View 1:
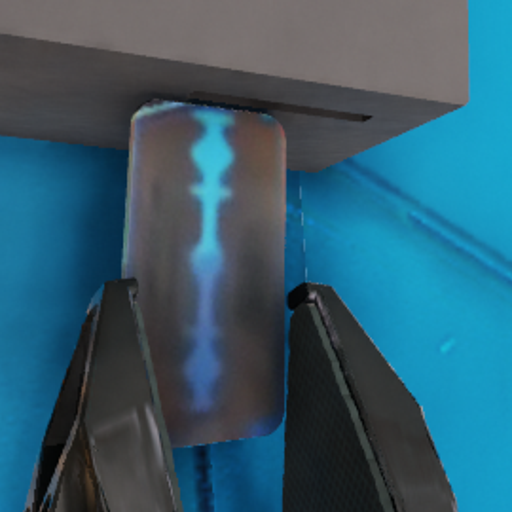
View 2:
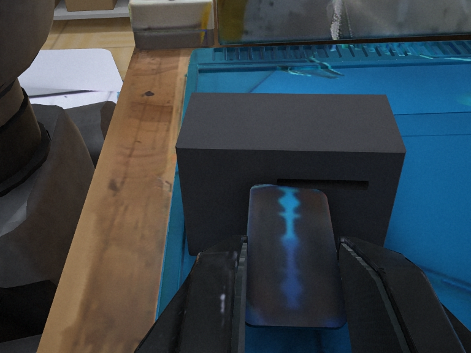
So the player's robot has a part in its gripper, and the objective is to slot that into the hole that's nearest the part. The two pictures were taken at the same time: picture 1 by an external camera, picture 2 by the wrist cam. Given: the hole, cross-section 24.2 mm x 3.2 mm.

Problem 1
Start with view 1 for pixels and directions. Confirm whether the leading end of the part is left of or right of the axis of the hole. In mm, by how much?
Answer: 8.4 mm left
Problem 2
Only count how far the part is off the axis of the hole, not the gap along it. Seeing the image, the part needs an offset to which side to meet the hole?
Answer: The right
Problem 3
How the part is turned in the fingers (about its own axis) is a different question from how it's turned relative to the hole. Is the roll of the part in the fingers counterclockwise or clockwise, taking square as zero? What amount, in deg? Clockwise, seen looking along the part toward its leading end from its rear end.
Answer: 7° clockwise
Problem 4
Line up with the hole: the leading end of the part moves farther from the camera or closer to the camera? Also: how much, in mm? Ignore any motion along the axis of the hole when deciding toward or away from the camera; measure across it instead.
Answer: 3.0 mm farther
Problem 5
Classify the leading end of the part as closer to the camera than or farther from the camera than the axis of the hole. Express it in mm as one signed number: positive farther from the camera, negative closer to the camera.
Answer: -3.0
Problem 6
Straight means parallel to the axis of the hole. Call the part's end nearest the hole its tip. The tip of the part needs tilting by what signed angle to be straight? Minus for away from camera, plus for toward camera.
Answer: -7°
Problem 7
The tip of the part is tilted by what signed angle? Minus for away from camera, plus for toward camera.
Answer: +7°
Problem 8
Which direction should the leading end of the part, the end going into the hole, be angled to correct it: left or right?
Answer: left
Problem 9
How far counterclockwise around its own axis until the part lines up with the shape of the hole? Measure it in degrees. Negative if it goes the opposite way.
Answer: 8
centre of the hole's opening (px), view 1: (282, 107)
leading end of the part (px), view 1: (213, 106)
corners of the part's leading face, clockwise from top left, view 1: (136, 95), (140, 94), (284, 116), (280, 117)
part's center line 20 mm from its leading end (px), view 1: (205, 273)
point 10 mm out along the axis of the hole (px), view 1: (281, 186)
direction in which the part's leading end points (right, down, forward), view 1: [0.04, -1.00, 0.01]
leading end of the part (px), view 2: (288, 187)
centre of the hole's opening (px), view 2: (322, 184)
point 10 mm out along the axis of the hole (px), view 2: (324, 209)
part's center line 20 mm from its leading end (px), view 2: (290, 247)
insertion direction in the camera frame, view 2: [0.07, -0.62, 0.78]
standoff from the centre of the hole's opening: 1.0 mm
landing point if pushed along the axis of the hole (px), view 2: (288, 184)
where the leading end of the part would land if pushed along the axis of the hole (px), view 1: (213, 98)
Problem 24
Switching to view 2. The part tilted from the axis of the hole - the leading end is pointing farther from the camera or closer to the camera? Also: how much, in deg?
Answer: 7° closer
